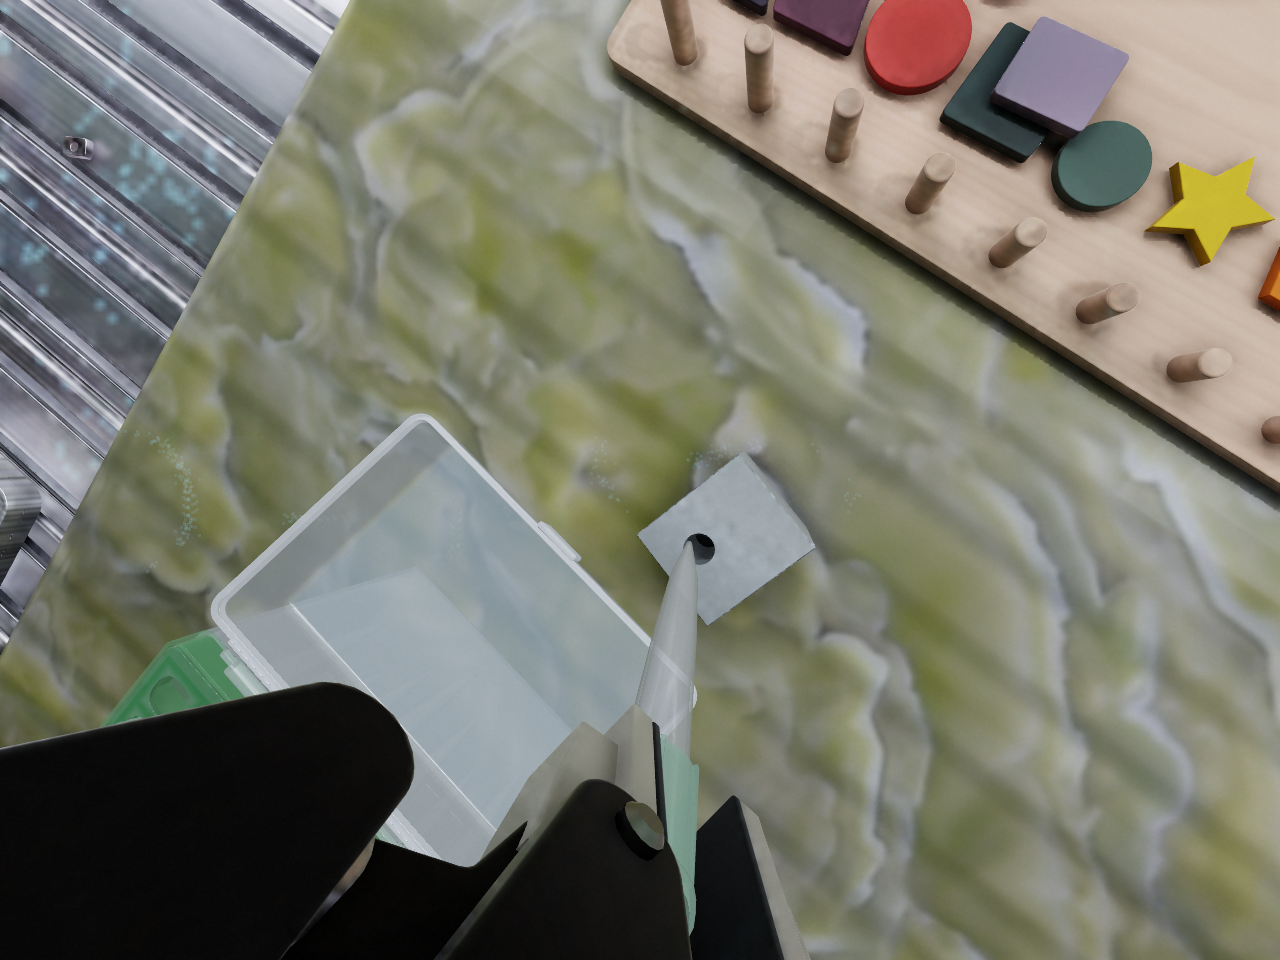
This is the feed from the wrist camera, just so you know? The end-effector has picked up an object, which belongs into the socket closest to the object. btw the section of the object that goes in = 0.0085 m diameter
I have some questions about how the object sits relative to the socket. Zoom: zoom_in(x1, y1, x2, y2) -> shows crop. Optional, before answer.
zoom_in(620, 500, 720, 600)
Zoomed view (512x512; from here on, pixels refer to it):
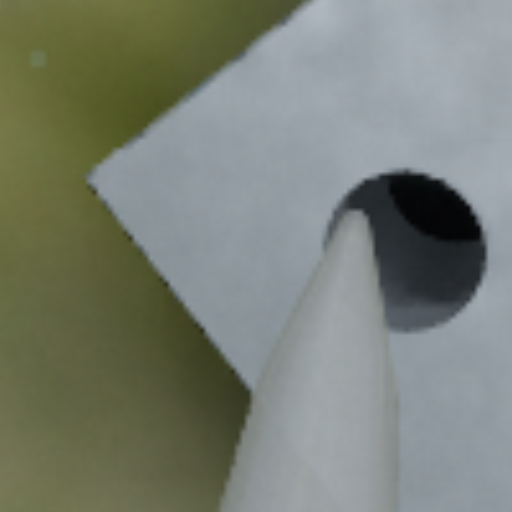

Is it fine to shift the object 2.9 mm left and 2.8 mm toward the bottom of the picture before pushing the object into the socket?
Not yet. That move goes the wrong way. Swing the object's tail end 5° left and 7° toward the top of the picture, pivoting on its leading end. Move the object 2.9 mm right and 2.8 mm toward the bottom of the picture. Then slide it straight in.
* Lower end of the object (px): (354, 224)
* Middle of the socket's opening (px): (404, 251)
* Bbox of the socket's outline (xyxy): [323, 170, 486, 332]
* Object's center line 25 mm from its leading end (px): (336, 339)
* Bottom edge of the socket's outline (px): (404, 332)
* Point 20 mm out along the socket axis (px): (370, 302)
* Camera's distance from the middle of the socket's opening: 22.8 cm
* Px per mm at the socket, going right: 14.0

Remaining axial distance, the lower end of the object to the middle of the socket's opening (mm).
Hard to tell from nearly end-on: probably 0 to 9 mm. A look from the side would settle it.
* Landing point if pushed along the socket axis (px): (364, 212)
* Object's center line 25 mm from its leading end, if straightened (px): (303, 287)
